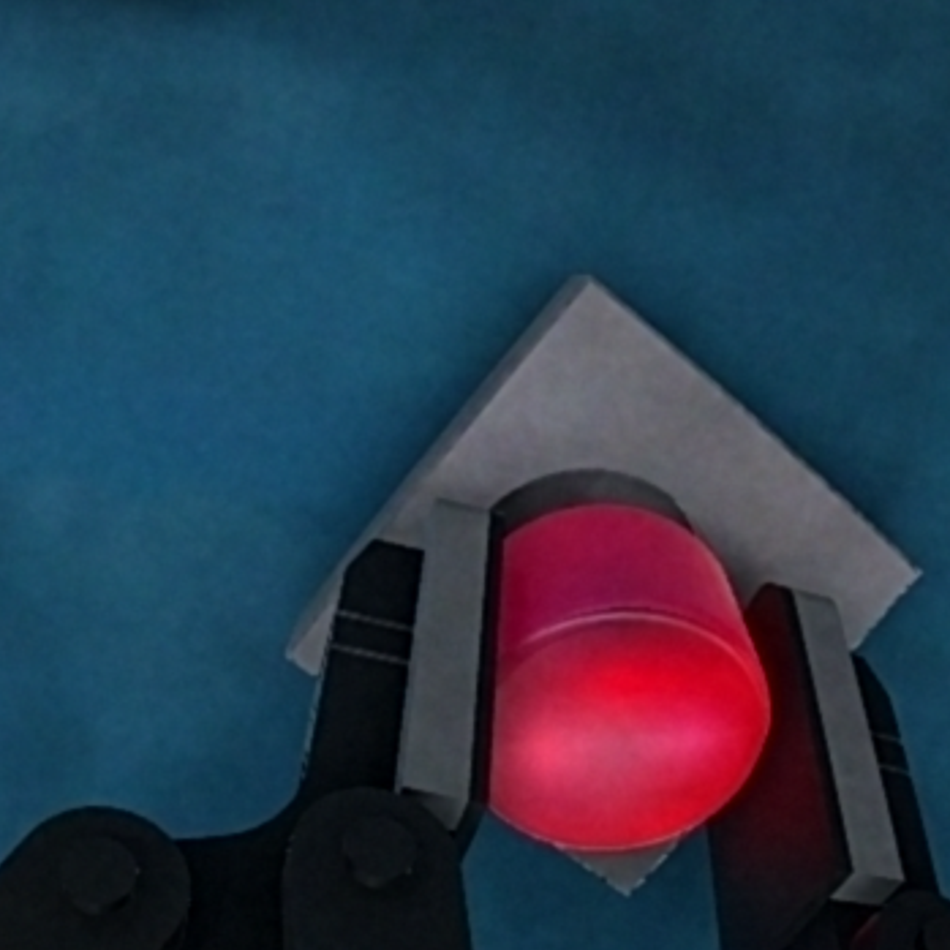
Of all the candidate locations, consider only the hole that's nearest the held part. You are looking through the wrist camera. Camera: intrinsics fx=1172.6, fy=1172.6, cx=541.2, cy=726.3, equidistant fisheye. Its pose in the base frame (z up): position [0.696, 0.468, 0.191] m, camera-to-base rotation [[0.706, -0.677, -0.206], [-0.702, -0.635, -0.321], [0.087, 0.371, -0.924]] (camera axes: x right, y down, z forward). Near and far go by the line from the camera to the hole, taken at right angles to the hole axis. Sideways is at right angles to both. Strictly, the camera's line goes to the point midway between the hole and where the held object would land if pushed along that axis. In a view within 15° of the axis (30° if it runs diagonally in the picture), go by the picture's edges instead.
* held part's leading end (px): (595, 630)
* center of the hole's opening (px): (585, 606)
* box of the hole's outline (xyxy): [446, 468, 722, 735]
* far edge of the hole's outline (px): (637, 723)
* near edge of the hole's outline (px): (529, 481)
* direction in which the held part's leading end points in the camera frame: [-0.07, -0.61, 0.79]
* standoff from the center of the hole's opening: 9.6 mm
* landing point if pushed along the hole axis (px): (584, 606)

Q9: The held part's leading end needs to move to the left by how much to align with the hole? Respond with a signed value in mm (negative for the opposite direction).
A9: -0.1

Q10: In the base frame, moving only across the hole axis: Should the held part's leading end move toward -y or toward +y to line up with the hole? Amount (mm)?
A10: 0.1 mm -y

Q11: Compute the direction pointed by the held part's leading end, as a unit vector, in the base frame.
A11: [0.20, 0.18, -0.96]

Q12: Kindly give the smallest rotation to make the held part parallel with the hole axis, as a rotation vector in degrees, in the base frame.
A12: [-11, 11, 0]

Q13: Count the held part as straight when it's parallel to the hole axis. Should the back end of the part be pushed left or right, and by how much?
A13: Right, 7°

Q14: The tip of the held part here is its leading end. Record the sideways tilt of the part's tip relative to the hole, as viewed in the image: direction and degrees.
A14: Right, 7°

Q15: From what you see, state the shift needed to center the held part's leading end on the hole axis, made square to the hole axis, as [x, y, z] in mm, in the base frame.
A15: [0.1, -0.1, 0.0]

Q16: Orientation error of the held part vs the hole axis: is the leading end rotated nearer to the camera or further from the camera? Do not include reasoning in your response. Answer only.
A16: nearer

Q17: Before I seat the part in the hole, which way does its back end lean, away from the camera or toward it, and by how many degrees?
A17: Away from the camera, by 14 degrees.
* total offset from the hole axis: 0.1 mm
